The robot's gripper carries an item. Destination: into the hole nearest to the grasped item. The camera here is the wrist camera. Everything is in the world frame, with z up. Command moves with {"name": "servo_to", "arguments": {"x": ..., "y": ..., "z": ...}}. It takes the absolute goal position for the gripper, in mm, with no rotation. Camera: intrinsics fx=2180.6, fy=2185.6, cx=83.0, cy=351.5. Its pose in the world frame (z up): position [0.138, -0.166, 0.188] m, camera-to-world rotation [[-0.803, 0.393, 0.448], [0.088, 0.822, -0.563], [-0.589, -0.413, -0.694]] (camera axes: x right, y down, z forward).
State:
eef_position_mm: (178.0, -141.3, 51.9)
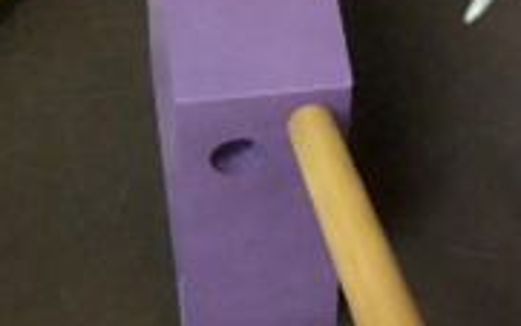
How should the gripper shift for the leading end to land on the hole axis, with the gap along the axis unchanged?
{"name": "servo_to", "arguments": {"x": 188.1, "y": -141.5, "z": 50.1}}
